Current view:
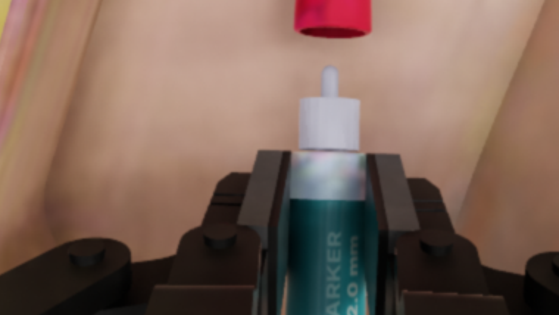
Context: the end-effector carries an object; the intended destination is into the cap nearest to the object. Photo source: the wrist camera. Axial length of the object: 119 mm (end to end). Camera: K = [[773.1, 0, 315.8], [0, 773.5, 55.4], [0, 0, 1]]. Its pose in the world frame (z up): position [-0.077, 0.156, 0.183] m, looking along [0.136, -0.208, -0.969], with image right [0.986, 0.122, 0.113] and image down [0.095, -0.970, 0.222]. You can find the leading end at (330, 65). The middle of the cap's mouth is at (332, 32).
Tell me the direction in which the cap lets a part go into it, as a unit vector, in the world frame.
[-0.05, 0.94, -0.34]

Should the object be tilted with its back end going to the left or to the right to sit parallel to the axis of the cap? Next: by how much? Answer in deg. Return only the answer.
Left, 1 degree

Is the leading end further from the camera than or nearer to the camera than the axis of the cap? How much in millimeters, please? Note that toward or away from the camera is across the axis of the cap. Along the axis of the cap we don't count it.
Further, 1.7 mm

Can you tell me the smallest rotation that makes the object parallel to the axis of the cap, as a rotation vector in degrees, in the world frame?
[1, 0, 0]

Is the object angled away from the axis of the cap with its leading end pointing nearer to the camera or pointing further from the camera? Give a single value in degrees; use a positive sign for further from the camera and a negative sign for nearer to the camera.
1

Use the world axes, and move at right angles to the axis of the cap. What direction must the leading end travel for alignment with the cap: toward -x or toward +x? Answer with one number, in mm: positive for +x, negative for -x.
0.0
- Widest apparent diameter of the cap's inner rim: 66 px
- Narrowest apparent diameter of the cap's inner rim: 10 px
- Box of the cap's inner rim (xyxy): [299, 26, 365, 37]
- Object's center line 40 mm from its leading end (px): (327, 263)
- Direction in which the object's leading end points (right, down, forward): [0.02, -0.99, 0.15]
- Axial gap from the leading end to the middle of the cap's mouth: 6.7 mm
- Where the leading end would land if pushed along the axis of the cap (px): (331, 33)
